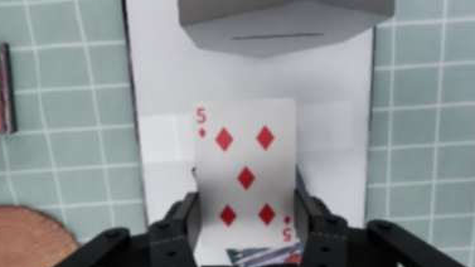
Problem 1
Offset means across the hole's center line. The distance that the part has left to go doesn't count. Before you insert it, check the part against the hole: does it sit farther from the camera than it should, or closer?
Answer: Closer
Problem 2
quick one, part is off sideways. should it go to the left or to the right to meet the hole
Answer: to the right
